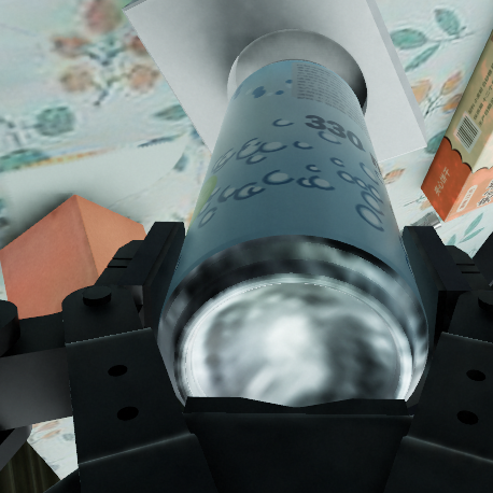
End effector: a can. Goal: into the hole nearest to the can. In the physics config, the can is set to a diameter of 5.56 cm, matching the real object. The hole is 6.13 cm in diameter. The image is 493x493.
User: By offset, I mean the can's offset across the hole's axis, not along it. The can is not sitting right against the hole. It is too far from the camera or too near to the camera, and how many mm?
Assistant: Too far from the camera, by 3 mm.
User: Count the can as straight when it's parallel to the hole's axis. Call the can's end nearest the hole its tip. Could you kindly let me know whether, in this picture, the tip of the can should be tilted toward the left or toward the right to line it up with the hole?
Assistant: The tip should be tilted toward the right.
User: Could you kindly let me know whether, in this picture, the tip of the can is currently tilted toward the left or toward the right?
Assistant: The tip is tilted toward the left.
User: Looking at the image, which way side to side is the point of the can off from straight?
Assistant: Left
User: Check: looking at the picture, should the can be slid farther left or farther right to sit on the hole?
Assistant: Farther left
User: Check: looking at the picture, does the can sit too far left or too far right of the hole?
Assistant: Too far right
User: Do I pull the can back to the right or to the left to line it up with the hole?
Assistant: left
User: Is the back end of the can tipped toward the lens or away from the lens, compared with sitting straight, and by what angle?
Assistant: Toward the lens, 9°
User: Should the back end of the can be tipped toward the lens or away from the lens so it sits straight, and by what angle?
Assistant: Away from the lens, 9°
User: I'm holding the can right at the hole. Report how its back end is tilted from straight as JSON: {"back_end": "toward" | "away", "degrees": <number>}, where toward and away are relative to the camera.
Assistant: {"back_end": "toward", "degrees": 9}
